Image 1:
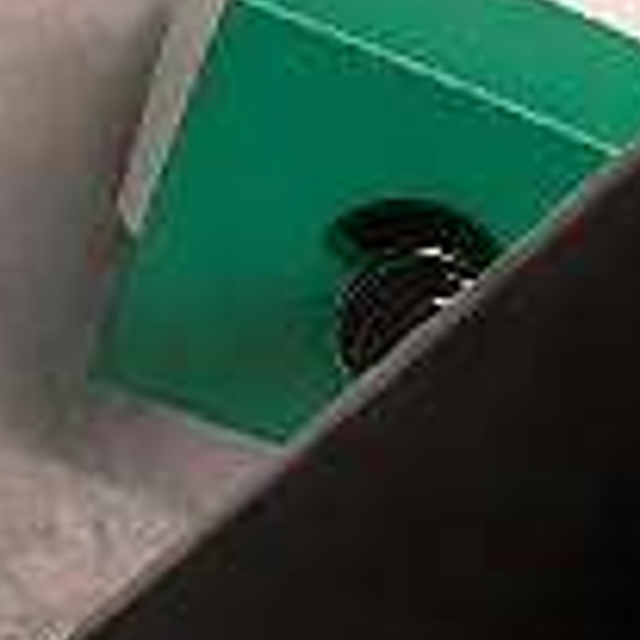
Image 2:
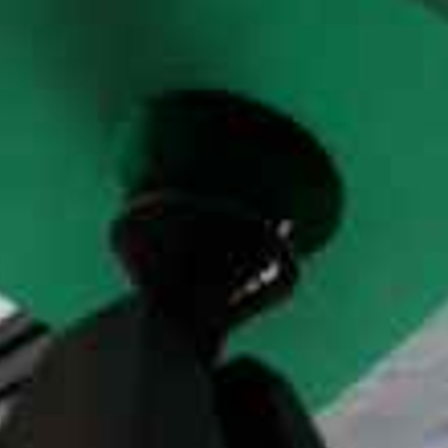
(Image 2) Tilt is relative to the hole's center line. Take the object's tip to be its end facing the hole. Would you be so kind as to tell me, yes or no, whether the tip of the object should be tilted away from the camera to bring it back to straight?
Yes
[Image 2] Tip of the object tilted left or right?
Left
